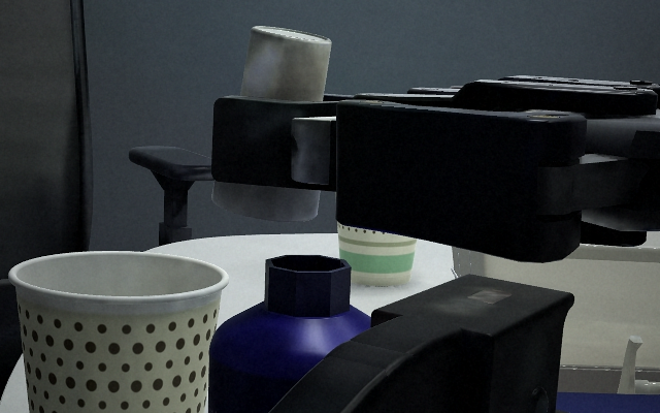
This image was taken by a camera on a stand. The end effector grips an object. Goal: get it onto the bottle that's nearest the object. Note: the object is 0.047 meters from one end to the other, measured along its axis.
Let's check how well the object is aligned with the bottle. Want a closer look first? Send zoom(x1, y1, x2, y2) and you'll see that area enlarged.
zoom(50, 0, 450, 400)
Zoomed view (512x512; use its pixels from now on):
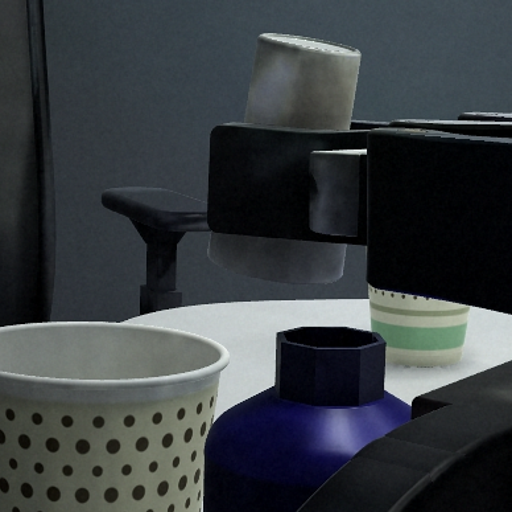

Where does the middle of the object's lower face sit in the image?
[274, 265]

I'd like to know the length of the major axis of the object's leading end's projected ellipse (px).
137

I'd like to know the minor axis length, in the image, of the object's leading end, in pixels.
34

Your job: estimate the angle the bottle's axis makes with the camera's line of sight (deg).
77.7

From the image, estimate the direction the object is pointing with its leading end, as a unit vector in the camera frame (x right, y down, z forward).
[-0.16, 0.96, 0.24]

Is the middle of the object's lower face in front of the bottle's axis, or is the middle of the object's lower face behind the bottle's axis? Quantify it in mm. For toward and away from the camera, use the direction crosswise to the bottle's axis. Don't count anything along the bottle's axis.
7 mm behind

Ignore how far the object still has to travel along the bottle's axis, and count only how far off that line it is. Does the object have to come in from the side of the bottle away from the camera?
Yes

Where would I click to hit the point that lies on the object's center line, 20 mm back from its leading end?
[289, 172]

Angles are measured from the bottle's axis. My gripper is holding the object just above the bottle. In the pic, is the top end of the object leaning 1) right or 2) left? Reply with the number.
1

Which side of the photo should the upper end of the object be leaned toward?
The left.

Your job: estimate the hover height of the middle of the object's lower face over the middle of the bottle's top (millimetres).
13

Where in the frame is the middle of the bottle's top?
[330, 337]

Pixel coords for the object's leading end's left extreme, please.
[206, 254]

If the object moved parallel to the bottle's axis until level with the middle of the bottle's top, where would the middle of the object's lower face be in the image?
[273, 328]

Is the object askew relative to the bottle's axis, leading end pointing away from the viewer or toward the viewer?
Away

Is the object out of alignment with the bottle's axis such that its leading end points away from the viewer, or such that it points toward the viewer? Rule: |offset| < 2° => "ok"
Away

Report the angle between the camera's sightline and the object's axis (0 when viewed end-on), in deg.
75.8
